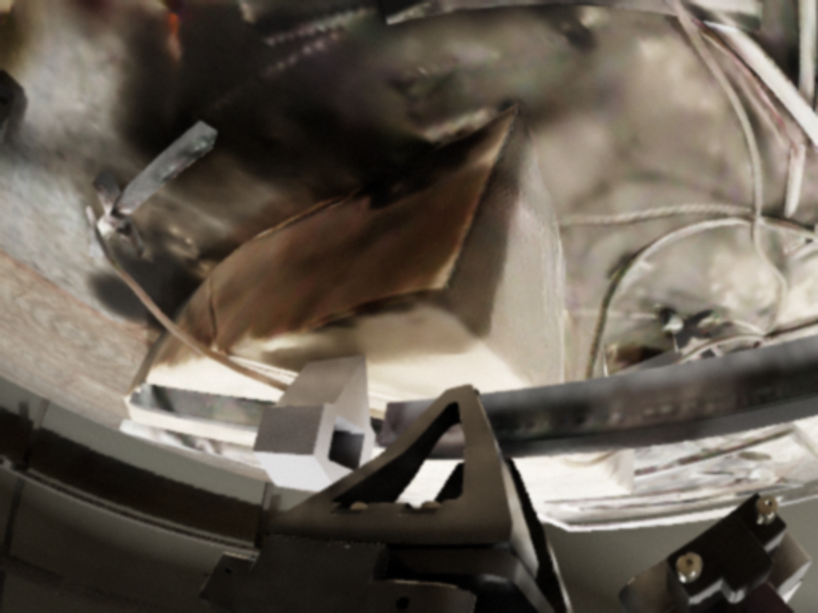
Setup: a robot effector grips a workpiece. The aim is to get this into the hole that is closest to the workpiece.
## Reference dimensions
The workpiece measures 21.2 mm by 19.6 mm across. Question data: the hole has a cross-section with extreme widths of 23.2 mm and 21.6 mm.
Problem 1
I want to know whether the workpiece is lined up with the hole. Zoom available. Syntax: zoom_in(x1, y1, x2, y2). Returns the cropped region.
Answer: zoom_in(260, 253, 620, 613)
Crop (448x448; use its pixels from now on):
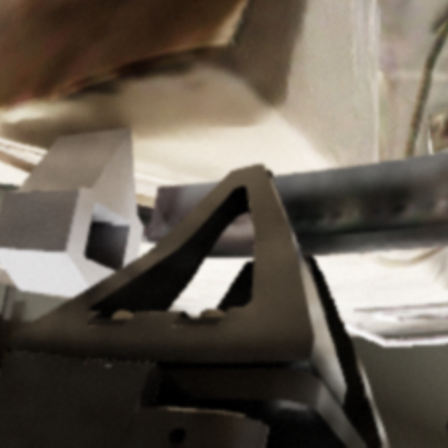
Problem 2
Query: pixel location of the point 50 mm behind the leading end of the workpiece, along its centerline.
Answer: [310, 215]
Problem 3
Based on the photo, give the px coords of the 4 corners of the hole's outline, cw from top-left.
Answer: [95, 201], [131, 222], [121, 273], [83, 257]
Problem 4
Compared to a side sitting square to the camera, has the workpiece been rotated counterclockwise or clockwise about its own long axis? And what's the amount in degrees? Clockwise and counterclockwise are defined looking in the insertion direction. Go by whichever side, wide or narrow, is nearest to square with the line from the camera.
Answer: Clockwise, 21°
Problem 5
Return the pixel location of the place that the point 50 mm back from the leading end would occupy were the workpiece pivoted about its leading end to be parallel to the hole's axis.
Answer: [315, 215]
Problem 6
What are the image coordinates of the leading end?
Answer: [171, 223]
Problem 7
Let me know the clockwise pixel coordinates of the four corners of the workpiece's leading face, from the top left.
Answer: [158, 184], [192, 207], [183, 259], [146, 240]
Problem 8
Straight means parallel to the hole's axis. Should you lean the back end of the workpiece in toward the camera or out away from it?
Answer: away
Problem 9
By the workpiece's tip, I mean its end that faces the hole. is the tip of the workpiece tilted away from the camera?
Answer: yes
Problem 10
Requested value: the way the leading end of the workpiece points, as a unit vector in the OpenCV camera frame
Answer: [-0.82, 0.19, 0.54]
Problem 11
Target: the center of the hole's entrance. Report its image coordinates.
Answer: [108, 238]
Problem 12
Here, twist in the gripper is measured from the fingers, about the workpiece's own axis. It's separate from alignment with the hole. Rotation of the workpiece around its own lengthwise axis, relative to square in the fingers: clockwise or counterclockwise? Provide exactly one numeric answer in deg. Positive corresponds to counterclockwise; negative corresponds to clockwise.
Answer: 21
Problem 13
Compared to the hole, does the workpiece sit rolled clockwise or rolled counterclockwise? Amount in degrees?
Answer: Clockwise, 1°
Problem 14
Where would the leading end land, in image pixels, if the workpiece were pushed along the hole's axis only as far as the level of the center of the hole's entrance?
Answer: [101, 224]
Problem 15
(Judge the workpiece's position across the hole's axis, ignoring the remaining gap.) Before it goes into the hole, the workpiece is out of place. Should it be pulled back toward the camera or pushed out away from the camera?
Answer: Pushed out
